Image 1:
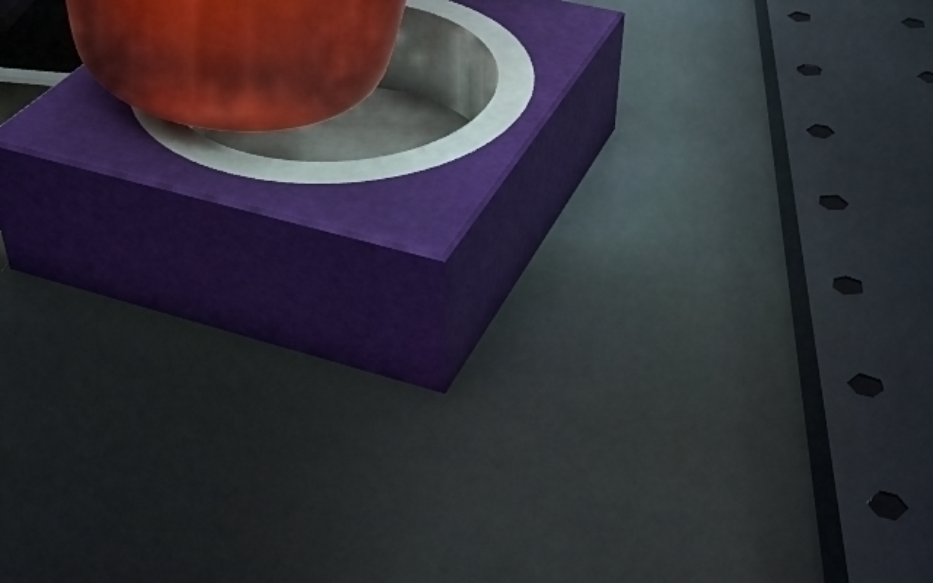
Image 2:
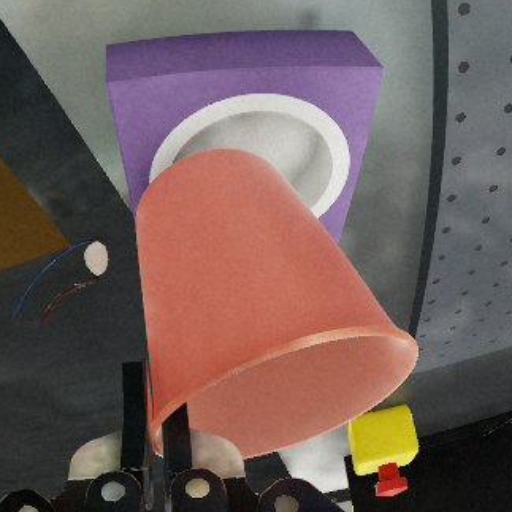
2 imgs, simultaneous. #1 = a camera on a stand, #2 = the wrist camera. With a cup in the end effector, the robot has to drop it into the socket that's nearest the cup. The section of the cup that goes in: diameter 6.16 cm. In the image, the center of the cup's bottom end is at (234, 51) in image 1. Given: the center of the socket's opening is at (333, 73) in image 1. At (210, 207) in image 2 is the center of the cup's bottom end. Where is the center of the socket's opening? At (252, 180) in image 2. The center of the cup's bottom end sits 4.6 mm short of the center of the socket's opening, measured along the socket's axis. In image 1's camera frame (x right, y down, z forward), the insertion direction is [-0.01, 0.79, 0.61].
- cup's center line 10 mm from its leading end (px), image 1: (236, 3)
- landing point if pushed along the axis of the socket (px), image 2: (208, 198)
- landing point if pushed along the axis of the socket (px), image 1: (236, 73)
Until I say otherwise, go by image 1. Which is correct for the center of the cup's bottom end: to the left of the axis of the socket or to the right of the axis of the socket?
left
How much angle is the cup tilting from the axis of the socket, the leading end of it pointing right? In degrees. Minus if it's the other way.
-8
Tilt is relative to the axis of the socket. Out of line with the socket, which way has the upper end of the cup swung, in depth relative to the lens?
Toward the lens
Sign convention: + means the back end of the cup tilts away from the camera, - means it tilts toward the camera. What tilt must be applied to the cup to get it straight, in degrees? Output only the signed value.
+3
